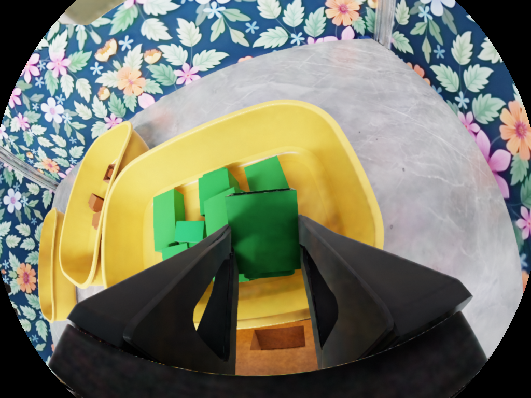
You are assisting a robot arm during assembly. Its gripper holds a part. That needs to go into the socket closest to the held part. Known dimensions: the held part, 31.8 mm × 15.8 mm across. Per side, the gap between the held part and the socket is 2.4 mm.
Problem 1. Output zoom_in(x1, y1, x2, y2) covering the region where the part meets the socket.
zoom_in(130, 158, 370, 398)
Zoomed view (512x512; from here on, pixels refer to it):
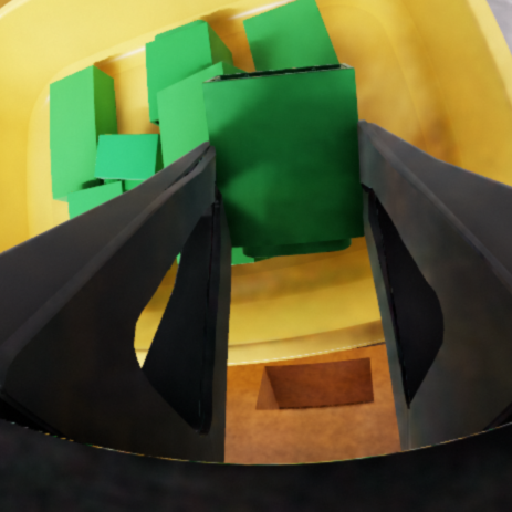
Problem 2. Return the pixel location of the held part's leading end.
(296, 244)
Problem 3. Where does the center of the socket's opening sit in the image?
(315, 384)
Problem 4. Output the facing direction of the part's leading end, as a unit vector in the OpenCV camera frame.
[0.10, 0.99, 0.12]
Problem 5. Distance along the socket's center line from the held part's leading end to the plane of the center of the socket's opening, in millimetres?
57.2 mm
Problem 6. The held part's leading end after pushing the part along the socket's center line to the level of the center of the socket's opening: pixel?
(328, 388)
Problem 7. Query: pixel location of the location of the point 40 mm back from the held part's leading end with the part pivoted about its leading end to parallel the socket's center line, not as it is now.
(264, 87)
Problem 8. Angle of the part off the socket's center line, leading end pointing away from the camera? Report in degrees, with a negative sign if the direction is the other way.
0
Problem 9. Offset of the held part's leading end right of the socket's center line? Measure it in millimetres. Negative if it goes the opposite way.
4.0
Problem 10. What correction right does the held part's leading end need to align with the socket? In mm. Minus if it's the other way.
-4.0
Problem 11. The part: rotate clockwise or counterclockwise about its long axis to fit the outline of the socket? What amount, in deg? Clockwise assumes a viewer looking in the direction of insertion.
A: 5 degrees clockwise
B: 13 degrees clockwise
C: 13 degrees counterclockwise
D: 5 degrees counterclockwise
A
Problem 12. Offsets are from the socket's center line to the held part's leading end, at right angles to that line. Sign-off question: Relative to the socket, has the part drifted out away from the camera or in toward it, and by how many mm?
In toward the camera, 3.2 mm
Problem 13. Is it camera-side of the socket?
Yes.
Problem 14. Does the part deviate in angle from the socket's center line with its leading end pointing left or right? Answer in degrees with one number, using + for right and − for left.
-5
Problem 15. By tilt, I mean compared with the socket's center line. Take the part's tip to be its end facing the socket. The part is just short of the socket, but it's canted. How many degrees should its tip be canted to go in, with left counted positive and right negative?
-5°
